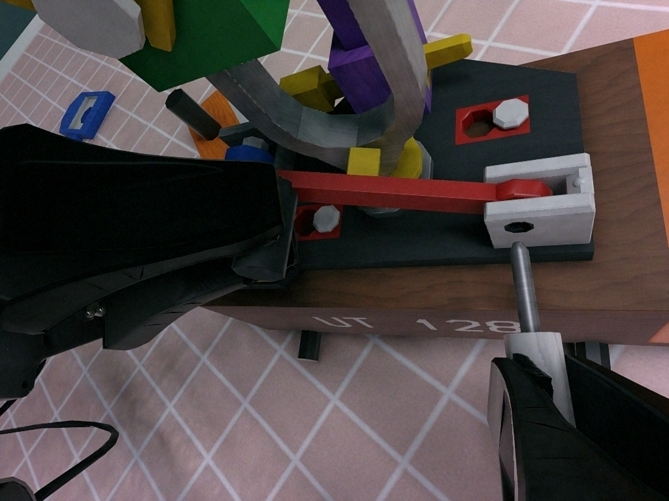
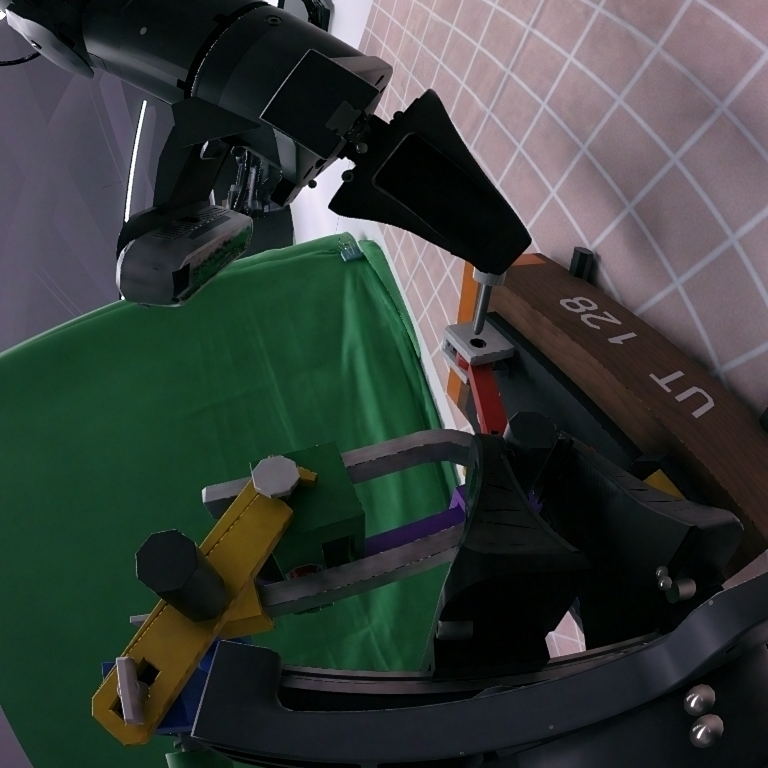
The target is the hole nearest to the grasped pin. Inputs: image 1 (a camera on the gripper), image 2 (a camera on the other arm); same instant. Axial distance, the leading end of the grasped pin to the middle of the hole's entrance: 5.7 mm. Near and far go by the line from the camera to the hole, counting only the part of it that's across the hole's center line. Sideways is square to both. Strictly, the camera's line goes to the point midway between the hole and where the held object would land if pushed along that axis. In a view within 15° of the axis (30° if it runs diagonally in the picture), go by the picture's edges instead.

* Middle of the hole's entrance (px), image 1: [518, 227]
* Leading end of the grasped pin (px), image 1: [517, 242]
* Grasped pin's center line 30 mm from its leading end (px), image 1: [533, 348]
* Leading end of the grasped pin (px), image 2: [476, 334]
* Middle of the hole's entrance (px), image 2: [478, 343]
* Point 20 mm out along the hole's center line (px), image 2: [485, 306]
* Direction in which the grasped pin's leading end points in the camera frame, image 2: [-0.10, 0.84, 0.54]
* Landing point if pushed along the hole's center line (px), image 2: [474, 344]
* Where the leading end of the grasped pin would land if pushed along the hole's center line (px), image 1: [516, 224]
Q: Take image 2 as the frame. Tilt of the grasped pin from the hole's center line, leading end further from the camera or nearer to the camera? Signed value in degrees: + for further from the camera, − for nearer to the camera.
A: -8
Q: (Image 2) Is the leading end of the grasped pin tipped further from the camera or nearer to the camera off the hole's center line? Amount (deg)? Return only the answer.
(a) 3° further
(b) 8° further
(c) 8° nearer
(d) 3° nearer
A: c
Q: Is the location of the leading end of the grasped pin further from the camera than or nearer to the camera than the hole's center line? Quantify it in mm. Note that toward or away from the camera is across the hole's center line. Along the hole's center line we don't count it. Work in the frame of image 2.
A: Nearer, 2 mm
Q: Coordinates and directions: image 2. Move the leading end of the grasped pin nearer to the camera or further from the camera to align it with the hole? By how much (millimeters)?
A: Further, 2 mm
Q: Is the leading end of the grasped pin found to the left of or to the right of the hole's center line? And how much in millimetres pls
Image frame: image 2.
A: Left, 2 mm
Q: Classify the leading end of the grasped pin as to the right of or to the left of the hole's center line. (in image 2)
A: Left
